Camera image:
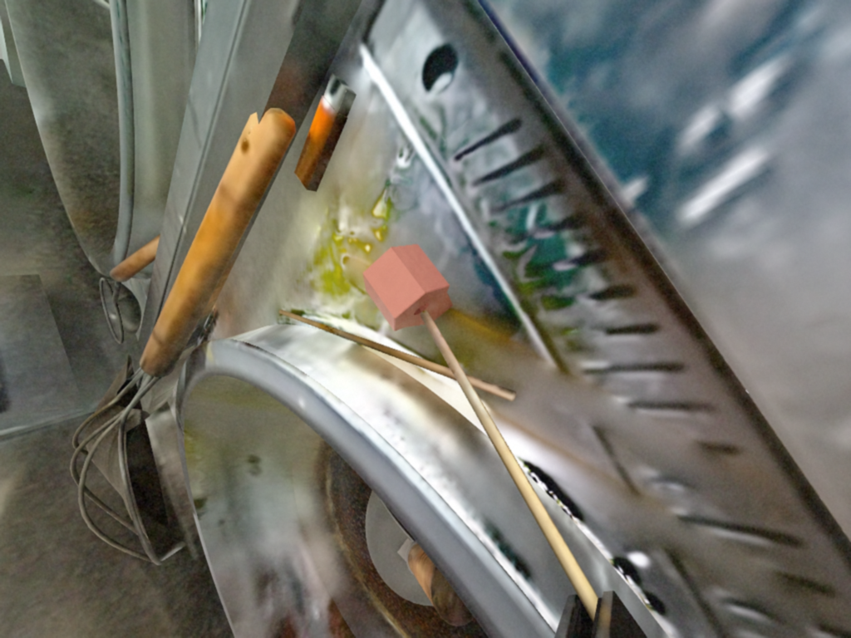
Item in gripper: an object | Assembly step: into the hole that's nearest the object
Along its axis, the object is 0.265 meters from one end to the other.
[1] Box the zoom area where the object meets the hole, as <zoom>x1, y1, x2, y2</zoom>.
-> <zoom>390, 270, 490, 370</zoom>
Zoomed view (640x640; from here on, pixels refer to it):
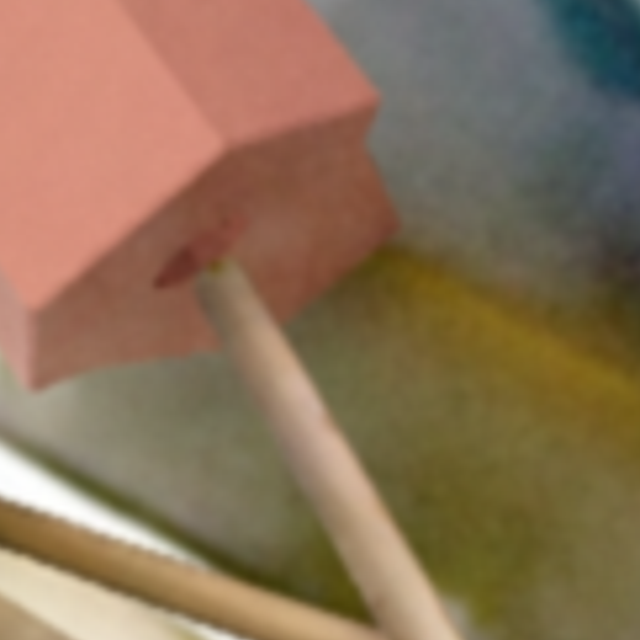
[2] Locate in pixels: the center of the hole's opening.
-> (202, 252)
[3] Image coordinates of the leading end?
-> (213, 270)
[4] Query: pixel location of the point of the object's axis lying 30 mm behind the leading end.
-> (388, 575)
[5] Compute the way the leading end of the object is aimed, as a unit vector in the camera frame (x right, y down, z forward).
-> [-0.45, -0.79, 0.41]
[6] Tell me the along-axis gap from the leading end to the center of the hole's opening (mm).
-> 2 mm
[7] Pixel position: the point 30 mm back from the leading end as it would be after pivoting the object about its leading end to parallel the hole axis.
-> (427, 564)
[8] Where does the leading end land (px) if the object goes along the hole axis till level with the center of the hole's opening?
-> (201, 253)
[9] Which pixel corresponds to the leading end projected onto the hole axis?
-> (213, 268)
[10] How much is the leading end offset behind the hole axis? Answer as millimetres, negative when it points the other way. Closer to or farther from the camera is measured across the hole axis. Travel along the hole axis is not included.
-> 0
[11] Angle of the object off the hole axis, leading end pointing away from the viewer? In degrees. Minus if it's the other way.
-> 11
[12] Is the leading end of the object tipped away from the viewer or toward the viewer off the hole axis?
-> Away
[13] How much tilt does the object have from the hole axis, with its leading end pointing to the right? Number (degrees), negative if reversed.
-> 6
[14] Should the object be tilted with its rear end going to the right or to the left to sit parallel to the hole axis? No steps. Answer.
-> Right
